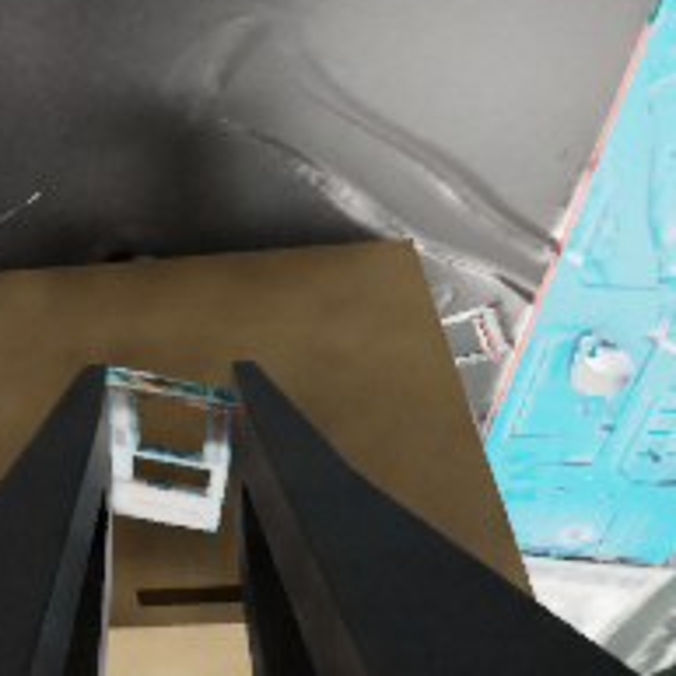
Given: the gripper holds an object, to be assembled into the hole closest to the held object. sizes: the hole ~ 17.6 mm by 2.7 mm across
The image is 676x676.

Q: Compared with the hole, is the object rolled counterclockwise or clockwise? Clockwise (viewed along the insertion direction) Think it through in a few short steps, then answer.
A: Across its leading end, its midline runs from [113, 508] to [216, 529]
Matched to the hole, that would run from [112, 517] to [216, 520]
So it's rolled about 10° clockwise
So: Clockwise

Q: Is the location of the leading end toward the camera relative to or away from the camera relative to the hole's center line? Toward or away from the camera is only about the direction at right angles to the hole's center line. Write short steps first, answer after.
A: Leading end at [164, 518], hole at [194, 595]
Gap along the axis ≈ 6.9 mm
Pushed straight in, it lands at [169, 545]
Its miss has a component of 53.8 px away from the camera
Scale that way ≈ 6.1 px/mm
Offset = 53.8 / 6.1 = 8.8 mm
So: Away

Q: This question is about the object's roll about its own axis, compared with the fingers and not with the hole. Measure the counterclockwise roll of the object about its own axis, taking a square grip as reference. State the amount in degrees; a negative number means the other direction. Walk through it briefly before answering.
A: Across its leading end, its midline runs from [113, 508] to [216, 529]
Square in the fingers, that would run from [112, 519] to [216, 518]
So it's rolled about 12° clockwise
So: -12

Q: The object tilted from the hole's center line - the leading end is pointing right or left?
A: Left

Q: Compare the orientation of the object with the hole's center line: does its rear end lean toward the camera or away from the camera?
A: Toward

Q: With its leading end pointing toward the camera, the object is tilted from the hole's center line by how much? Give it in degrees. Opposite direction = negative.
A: -12

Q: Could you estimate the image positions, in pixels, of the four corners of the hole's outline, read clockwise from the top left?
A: [135, 590], [253, 584], [254, 601], [134, 607]

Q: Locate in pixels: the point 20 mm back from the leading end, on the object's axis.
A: [170, 454]

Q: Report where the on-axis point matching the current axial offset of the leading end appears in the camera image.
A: [189, 568]

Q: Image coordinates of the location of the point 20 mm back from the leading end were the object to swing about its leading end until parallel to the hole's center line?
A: [147, 431]
